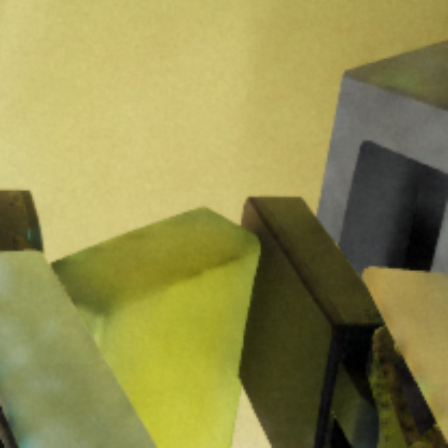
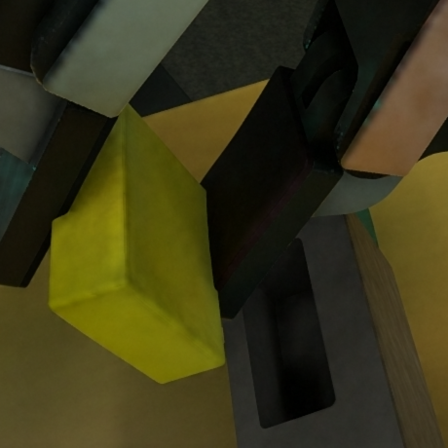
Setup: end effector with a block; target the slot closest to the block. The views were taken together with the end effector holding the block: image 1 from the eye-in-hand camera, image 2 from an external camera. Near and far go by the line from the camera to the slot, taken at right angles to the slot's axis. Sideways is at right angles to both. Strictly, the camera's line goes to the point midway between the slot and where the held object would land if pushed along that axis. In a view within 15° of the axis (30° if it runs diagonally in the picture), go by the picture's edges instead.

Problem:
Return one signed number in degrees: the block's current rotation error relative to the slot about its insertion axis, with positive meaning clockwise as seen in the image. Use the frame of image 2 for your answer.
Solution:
2

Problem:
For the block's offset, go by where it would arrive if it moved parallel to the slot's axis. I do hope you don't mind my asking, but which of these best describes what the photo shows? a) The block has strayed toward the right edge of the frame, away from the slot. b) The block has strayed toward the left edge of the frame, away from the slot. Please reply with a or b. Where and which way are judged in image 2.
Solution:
b

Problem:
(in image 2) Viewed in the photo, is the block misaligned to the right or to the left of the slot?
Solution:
Left

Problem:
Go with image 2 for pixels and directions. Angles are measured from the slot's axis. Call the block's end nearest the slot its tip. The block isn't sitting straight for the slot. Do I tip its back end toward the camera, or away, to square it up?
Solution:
Away
